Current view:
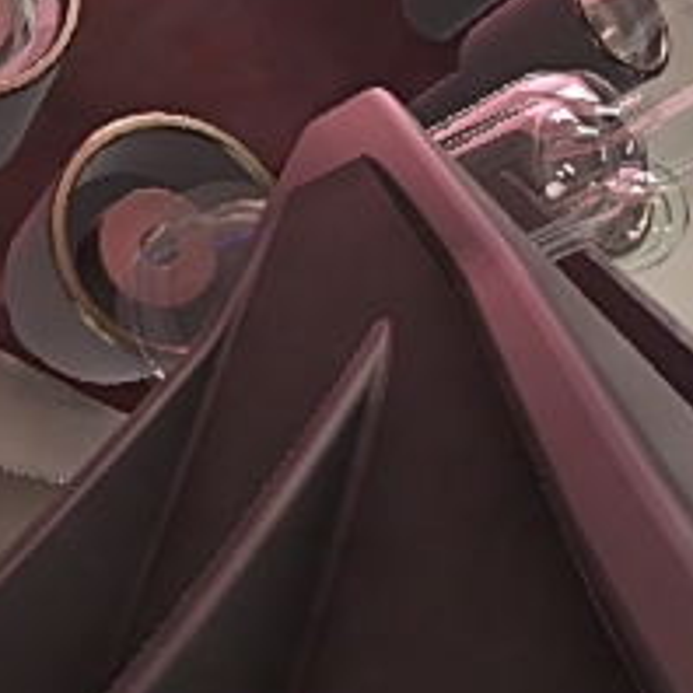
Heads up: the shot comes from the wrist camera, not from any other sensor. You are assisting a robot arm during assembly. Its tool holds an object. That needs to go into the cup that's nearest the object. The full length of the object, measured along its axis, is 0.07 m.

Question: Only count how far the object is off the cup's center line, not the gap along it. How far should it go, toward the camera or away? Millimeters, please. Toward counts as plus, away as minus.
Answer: -6 mm

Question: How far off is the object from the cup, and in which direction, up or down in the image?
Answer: 12 mm down

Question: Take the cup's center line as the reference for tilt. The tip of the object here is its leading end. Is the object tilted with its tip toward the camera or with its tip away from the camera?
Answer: It's tilted 9.0° with its tip toward the camera.
